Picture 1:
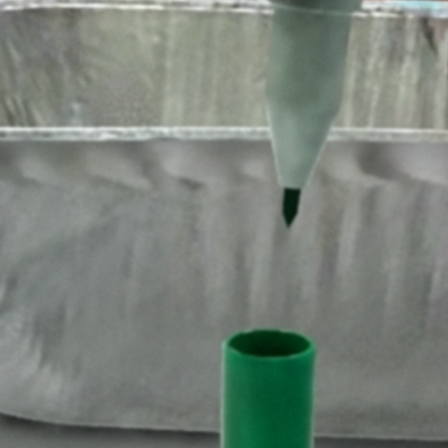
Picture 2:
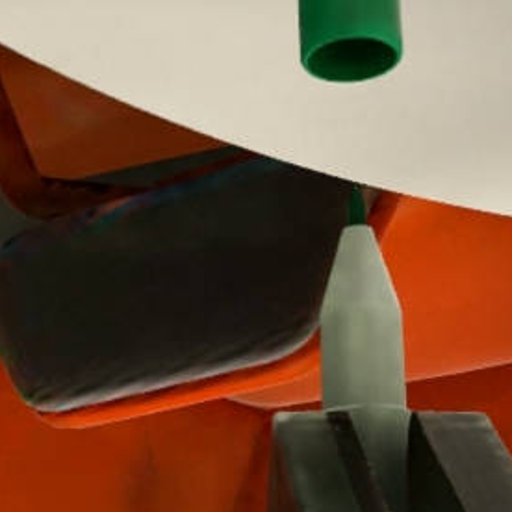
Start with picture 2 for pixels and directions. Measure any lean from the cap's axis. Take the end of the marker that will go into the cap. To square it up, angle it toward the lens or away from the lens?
Away from the lens
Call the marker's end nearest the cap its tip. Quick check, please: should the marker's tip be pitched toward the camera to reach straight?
No
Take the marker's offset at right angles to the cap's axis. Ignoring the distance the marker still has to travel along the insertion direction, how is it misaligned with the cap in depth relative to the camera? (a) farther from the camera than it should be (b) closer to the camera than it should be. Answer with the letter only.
a
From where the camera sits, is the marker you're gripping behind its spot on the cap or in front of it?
Behind
